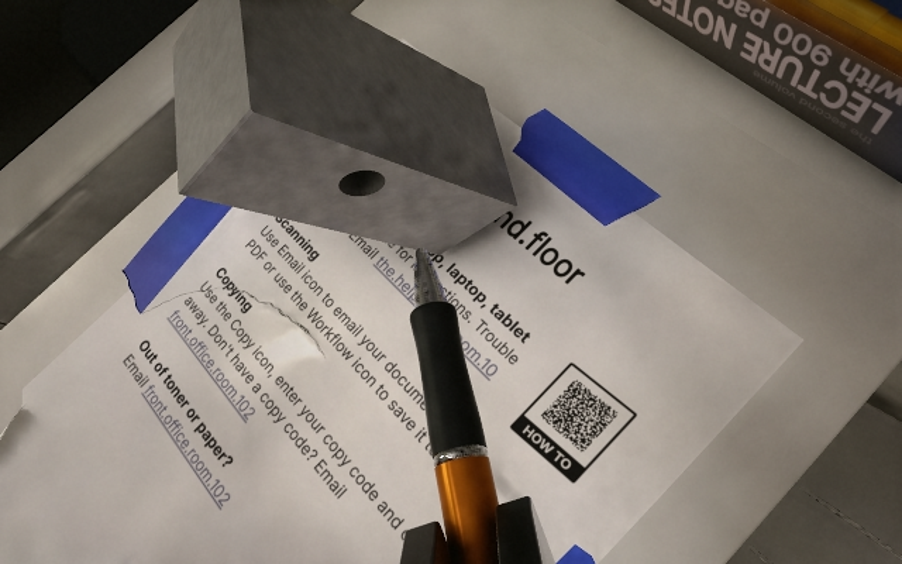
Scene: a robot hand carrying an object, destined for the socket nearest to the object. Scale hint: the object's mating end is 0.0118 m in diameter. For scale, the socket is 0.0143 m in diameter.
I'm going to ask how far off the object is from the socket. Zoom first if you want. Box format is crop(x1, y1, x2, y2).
crop(190, 50, 680, 540)
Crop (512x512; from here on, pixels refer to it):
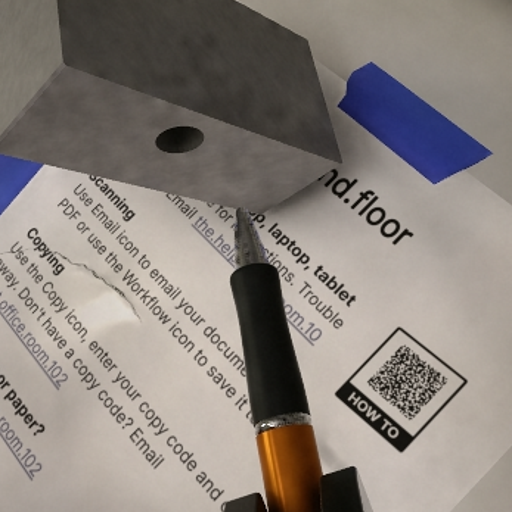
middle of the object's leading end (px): (241, 209)
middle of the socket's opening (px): (180, 140)
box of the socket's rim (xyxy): [155, 126, 204, 153]
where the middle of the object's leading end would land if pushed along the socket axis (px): (218, 99)

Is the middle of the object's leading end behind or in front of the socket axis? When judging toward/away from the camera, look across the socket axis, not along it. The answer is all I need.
in front

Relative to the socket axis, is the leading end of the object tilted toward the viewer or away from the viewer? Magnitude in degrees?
6° away

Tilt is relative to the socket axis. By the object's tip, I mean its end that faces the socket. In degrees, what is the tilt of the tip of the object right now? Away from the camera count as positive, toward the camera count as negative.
+6°

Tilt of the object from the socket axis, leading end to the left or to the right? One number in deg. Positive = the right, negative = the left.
1
